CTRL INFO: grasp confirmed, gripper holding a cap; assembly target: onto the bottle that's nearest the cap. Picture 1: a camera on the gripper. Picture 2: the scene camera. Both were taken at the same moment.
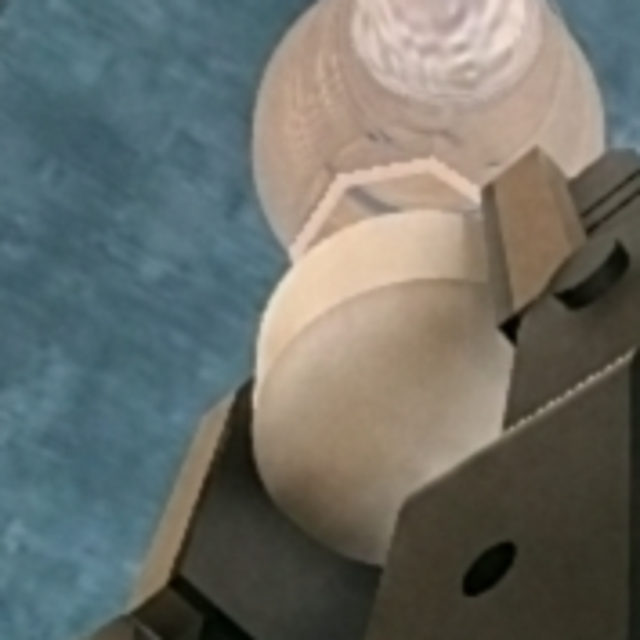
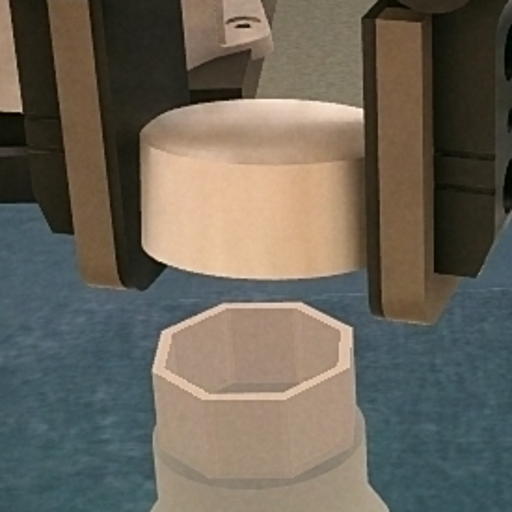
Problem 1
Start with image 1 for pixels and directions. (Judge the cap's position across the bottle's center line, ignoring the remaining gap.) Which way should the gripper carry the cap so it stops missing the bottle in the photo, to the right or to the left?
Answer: It should carry it to the left.

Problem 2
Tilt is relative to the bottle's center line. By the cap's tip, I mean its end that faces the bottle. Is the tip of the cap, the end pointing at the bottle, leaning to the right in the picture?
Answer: No

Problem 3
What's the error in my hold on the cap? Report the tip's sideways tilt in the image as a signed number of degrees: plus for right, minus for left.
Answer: -8°

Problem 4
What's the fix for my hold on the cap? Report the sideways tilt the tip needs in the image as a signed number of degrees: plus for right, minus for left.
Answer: 8°

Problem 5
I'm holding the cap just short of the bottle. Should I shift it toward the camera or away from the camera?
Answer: I should shift it toward the camera.

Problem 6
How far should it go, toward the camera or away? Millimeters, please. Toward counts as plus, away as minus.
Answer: +4 mm

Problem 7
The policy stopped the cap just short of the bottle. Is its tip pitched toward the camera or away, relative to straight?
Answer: Its tip is pitched toward the camera.
